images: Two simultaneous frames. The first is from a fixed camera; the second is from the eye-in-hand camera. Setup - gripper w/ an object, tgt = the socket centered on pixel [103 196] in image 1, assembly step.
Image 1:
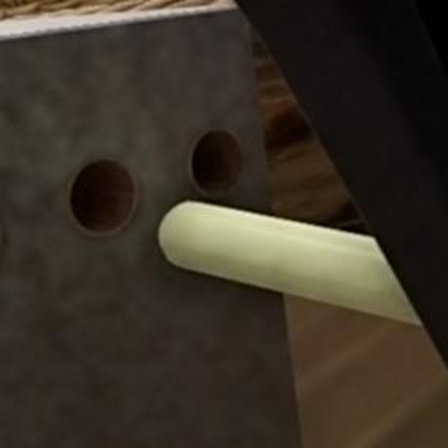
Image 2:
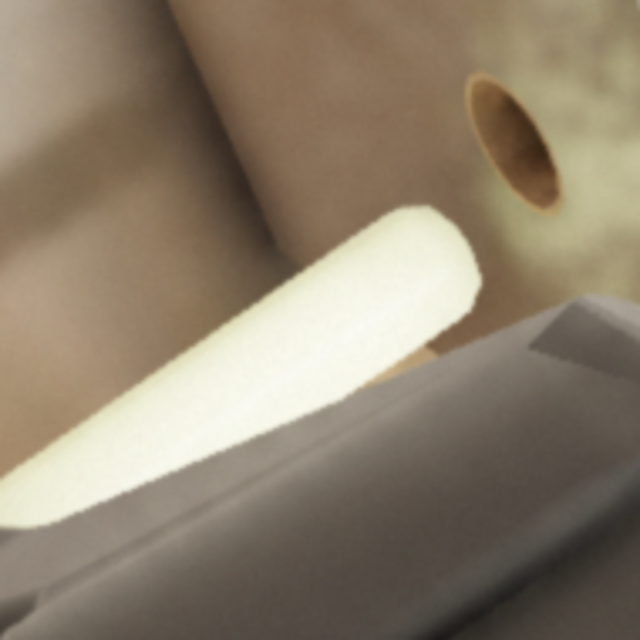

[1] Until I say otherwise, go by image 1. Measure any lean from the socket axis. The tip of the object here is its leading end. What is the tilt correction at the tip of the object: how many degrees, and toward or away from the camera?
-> 6° away from the camera

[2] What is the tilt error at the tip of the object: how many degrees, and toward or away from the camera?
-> 6° toward the camera

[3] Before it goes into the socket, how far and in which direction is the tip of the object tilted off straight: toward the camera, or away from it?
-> 6° toward the camera

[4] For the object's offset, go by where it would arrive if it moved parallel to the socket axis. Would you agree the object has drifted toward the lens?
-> No

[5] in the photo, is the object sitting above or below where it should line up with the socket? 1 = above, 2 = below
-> 2
